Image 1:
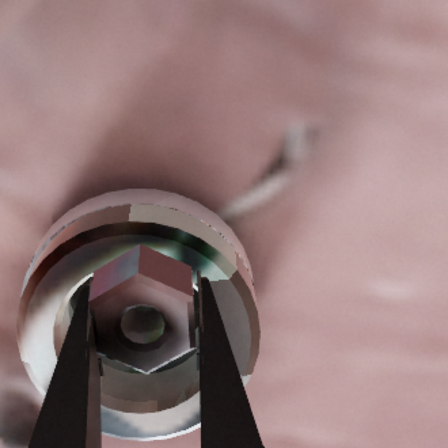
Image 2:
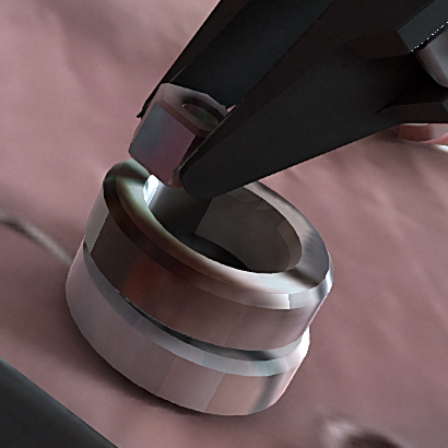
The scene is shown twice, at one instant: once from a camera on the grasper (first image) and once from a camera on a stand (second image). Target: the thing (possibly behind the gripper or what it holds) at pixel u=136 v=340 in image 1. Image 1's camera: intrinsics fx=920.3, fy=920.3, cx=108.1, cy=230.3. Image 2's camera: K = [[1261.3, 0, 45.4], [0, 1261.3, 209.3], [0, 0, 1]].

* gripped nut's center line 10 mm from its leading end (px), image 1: [142, 328]
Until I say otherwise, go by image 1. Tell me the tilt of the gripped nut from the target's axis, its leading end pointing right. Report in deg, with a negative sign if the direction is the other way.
-2
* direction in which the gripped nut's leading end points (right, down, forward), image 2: [-0.42, 0.79, 0.46]
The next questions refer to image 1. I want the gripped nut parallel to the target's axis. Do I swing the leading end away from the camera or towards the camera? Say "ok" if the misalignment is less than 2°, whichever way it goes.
away
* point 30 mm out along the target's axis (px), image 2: [310, 50]
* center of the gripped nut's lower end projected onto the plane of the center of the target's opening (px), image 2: [154, 201]
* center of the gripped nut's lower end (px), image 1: [144, 290]
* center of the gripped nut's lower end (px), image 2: [170, 166]
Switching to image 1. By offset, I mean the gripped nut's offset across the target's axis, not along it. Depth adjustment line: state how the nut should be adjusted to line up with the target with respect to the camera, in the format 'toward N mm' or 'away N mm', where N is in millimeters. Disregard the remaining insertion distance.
away 11 mm
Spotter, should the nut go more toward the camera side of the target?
No
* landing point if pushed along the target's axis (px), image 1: [146, 273]
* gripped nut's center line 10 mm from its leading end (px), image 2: [203, 110]
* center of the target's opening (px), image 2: [222, 218]
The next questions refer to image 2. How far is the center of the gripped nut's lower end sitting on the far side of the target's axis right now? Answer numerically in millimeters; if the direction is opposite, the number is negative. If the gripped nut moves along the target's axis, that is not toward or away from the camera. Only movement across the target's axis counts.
-5
